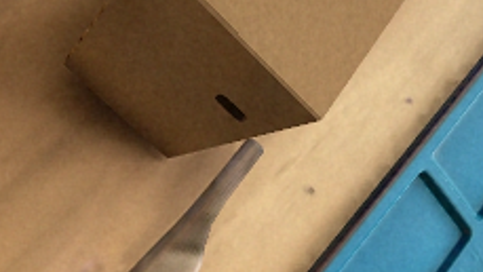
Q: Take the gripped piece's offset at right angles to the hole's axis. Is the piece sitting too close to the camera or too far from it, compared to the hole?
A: Too close

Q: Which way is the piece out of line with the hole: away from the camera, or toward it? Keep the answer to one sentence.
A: It is out of line toward the camera.

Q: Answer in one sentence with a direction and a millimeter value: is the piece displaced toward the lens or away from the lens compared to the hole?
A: It is displaced 3.5 mm toward the lens.

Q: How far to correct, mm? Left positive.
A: 6.8 mm

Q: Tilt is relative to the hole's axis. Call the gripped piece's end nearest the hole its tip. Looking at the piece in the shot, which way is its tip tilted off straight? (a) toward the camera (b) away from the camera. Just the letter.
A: a

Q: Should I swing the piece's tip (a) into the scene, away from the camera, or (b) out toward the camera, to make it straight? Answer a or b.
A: a
